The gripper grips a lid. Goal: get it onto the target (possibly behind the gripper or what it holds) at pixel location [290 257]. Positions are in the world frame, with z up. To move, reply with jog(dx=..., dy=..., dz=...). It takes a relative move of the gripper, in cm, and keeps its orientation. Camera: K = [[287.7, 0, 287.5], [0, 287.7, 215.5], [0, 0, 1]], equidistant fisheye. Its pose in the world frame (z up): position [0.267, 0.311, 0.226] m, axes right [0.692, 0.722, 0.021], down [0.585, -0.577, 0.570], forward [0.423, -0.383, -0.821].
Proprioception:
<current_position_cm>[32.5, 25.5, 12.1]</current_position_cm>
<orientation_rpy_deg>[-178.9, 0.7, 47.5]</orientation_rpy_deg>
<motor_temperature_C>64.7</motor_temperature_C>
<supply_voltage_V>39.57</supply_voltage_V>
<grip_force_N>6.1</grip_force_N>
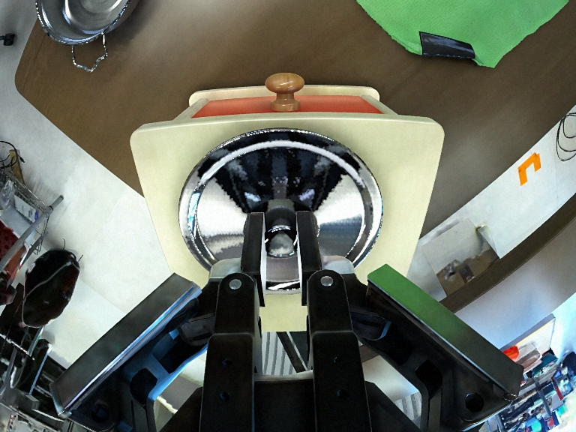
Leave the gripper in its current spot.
jog(dx=0.0, dy=0.0, dz=0.0)
